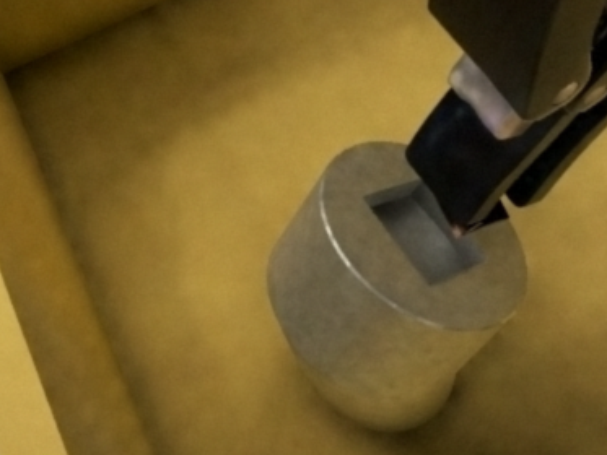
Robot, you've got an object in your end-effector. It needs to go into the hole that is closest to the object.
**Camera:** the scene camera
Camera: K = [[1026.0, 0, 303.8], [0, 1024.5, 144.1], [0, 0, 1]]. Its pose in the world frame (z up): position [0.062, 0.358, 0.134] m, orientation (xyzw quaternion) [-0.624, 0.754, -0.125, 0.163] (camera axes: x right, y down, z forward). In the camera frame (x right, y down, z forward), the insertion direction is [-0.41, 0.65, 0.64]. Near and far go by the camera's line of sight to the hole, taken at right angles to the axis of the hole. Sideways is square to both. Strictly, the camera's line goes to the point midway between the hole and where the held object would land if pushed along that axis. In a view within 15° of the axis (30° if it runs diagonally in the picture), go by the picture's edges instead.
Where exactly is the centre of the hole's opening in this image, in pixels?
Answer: x=427, y=228
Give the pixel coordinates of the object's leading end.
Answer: x=459, y=189
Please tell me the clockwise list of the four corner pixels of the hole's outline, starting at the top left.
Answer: x=361, y=196, x=425, y=176, x=491, y=260, x=428, y=286
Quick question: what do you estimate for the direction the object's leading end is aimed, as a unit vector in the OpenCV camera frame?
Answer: [-0.49, 0.50, 0.72]
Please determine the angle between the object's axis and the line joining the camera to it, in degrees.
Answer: 49
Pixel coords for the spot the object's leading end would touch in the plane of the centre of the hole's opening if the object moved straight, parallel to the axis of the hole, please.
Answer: x=428, y=227
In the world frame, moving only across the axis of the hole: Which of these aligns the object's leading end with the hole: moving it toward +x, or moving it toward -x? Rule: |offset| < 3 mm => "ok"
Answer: ok
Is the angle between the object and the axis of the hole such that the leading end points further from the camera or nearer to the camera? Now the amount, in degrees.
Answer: 5° further
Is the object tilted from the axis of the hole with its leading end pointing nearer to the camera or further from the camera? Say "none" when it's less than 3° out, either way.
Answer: further
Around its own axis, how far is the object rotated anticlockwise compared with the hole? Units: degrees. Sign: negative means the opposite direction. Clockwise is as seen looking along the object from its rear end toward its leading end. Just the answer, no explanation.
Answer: -2
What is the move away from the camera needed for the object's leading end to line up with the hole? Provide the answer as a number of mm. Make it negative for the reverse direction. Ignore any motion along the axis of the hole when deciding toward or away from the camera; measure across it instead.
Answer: -0.7
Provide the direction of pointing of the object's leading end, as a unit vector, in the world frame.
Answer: [-0.08, 0.59, -0.81]
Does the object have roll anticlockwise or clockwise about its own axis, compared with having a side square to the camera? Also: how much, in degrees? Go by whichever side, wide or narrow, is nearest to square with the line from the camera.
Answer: 14° clockwise
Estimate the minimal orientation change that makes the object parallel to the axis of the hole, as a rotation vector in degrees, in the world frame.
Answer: [-2, 9, 6]
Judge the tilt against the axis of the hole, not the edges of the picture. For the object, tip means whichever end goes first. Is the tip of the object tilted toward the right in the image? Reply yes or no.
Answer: no
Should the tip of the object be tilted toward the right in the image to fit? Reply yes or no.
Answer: yes
